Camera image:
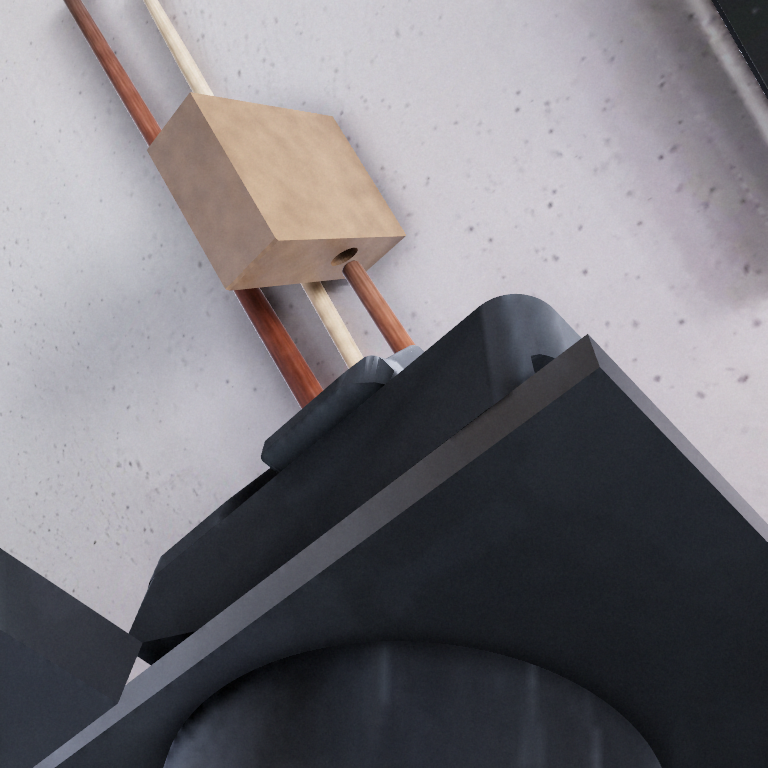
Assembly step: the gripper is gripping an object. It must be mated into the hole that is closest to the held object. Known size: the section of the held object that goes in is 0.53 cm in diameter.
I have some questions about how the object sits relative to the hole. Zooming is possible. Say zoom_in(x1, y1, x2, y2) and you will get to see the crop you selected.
zoom_in(290, 210, 450, 370)
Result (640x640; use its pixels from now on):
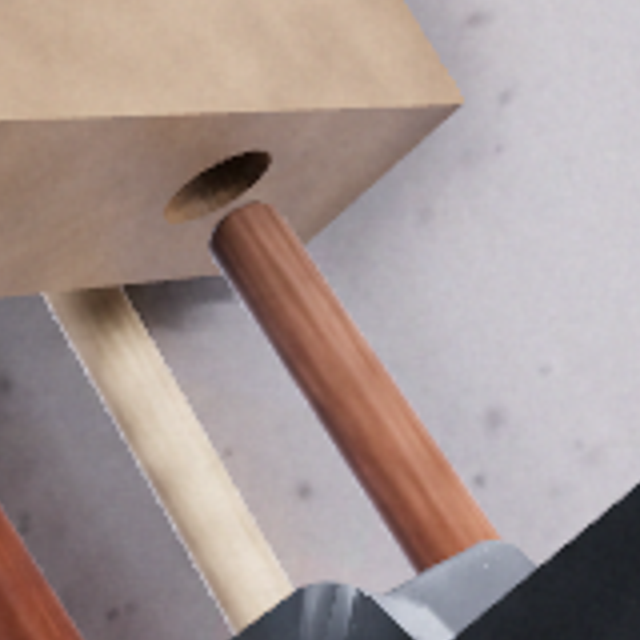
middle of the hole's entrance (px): (217, 187)
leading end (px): (236, 220)
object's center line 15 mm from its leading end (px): (369, 422)
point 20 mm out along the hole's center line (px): (387, 470)
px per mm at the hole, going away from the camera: 5.5
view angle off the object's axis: 67°
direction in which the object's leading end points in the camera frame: [-0.52, -0.81, 0.26]
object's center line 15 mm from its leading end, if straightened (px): (364, 433)
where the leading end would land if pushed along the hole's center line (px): (216, 186)
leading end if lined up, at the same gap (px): (237, 221)
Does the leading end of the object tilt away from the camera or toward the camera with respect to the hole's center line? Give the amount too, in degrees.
5° away
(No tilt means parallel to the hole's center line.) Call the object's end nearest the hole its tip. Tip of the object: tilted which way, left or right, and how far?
2° to the left
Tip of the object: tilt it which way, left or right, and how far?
2° to the right
